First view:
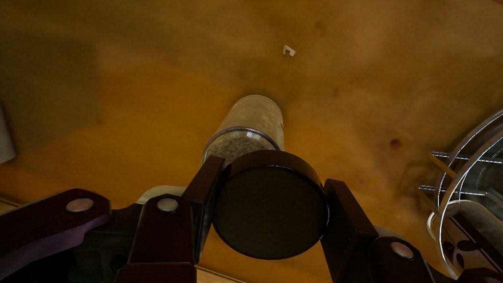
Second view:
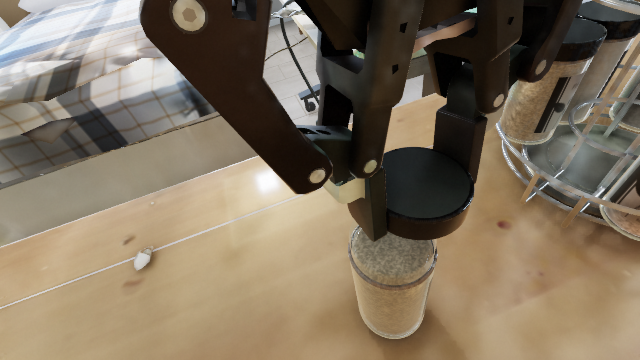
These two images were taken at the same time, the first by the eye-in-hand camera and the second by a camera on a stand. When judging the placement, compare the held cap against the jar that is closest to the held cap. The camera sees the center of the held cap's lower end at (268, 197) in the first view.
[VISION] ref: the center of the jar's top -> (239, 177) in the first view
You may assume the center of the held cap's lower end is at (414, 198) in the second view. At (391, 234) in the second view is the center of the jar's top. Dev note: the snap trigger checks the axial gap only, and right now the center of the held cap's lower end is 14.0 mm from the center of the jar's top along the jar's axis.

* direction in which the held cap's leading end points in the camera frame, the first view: [0.06, -0.40, 0.91]
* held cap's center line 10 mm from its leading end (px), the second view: (416, 183)
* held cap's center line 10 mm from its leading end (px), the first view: (268, 213)
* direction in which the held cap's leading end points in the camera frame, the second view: [0.12, 0.70, 0.71]
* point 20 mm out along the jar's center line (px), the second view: (391, 209)
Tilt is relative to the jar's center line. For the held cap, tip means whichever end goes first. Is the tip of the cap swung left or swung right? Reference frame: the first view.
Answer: It's swung left.
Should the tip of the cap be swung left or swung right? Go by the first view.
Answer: It should be swung right.
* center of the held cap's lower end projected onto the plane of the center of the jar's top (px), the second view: (412, 216)
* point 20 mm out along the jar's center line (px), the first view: (231, 203)
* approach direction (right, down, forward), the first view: [0.11, -0.39, 0.91]
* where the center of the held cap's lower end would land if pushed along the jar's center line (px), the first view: (270, 179)
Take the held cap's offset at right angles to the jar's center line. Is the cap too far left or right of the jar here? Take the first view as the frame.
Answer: right
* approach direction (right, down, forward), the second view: [0.17, 0.68, 0.72]
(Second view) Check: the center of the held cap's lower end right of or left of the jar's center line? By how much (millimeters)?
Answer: right, 9.2 mm
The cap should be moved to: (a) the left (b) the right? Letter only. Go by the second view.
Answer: a
